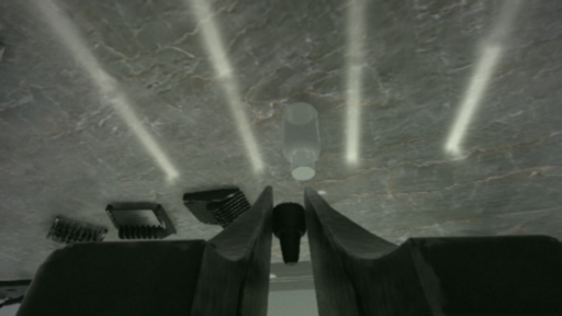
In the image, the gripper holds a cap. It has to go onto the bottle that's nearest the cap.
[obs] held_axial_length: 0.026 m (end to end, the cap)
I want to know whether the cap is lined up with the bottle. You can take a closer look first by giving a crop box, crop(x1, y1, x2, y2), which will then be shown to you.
crop(210, 150, 350, 290)
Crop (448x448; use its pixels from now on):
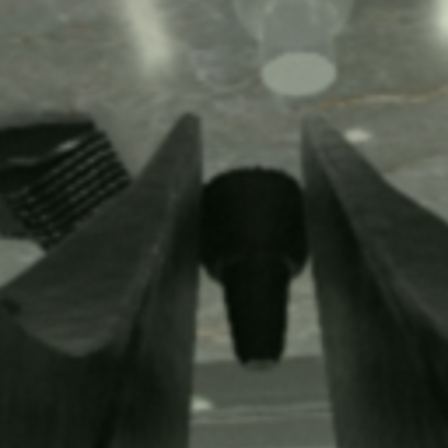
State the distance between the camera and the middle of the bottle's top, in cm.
15.4 cm
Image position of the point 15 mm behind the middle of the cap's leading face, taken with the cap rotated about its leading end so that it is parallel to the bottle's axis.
(253, 290)
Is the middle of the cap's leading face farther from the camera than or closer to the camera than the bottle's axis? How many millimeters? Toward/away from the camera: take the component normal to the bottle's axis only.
3.0 mm farther
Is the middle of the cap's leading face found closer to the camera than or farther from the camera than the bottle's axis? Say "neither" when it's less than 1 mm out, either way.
farther
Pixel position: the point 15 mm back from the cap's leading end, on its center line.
(256, 289)
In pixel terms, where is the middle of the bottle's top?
(298, 74)
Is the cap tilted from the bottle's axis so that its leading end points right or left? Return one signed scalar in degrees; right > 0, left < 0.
-2
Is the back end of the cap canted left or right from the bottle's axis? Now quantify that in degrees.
2° right
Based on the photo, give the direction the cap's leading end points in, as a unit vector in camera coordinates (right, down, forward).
[-0.03, -0.77, 0.64]
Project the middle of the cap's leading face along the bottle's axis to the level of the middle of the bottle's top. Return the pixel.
(248, 87)
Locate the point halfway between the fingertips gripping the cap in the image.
(247, 99)
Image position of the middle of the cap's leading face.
(251, 193)
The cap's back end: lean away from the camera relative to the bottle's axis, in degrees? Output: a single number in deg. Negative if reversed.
-1
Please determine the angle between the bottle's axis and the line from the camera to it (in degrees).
54
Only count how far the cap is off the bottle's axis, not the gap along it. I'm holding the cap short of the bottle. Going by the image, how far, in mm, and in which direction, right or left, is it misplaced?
8.0 mm, left
